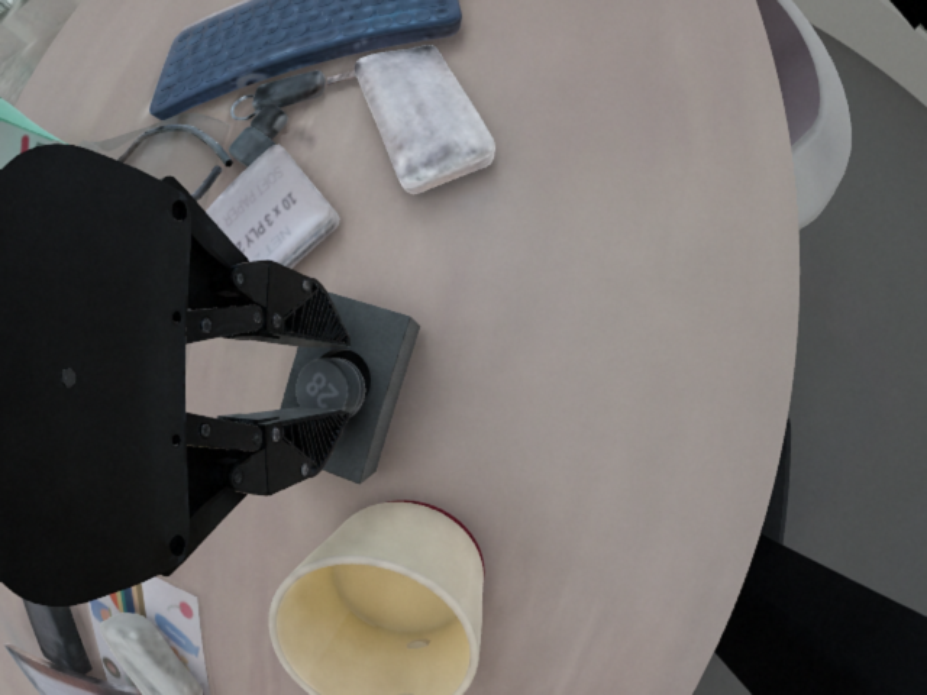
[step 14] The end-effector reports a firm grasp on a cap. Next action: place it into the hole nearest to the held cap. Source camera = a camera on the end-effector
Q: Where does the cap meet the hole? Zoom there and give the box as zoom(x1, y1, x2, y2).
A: zoom(270, 300, 420, 450)
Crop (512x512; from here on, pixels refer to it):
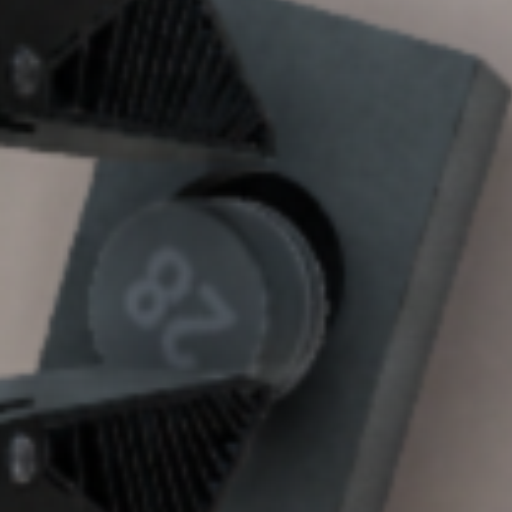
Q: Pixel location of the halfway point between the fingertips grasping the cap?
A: (198, 304)
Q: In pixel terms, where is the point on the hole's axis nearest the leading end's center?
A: (232, 274)
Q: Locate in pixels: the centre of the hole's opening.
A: (240, 274)
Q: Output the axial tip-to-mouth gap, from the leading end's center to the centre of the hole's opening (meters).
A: 0.004 m
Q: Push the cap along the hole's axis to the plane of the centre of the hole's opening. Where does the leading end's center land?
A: (242, 304)
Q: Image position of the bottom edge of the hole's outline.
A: (240, 383)
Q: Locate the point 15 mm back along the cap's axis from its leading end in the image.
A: (181, 307)
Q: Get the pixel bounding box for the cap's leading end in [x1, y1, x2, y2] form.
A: [145, 199, 327, 408]
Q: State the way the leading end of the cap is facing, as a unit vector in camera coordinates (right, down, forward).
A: [0.20, 0.06, 0.98]
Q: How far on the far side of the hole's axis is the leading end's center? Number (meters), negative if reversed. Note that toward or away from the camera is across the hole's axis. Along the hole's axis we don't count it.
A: 0.000
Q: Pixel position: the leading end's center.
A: (233, 304)
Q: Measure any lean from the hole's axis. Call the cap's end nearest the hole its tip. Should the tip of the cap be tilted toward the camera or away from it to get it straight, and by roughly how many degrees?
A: Away from the camera, 9°
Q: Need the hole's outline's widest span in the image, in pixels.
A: 218 px
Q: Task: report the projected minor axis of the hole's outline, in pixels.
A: 201 px
